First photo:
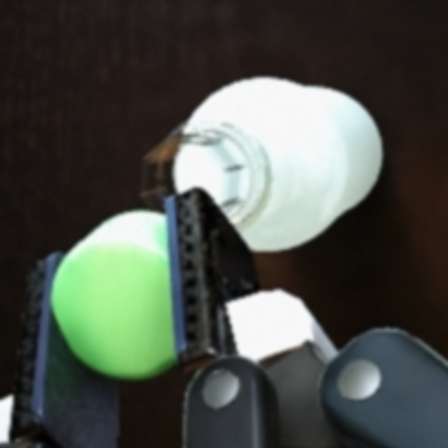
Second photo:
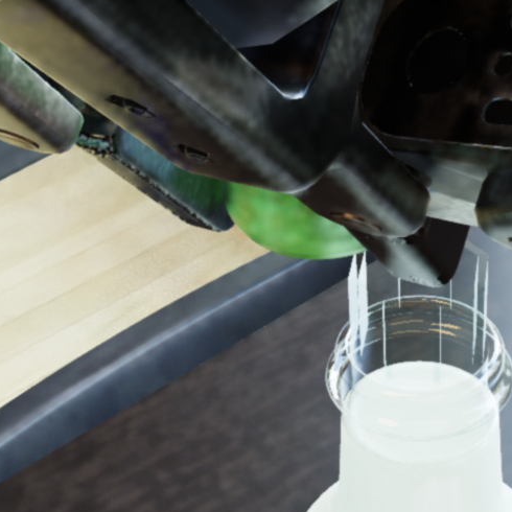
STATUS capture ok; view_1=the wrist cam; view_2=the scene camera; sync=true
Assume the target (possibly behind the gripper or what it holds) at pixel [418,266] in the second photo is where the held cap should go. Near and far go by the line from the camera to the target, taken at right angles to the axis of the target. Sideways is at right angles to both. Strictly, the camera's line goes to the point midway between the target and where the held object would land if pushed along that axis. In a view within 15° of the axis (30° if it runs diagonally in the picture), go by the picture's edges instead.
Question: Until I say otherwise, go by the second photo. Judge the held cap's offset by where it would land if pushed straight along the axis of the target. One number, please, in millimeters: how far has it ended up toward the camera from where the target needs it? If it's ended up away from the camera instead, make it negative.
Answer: +10.2 mm

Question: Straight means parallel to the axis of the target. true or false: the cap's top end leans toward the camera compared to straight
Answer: true

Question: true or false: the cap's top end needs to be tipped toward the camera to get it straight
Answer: false

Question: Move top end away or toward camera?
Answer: away

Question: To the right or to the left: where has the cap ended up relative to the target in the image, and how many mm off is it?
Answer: To the left, 12.2 mm

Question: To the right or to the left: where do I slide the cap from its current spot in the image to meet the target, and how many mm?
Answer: To the right, 12.2 mm
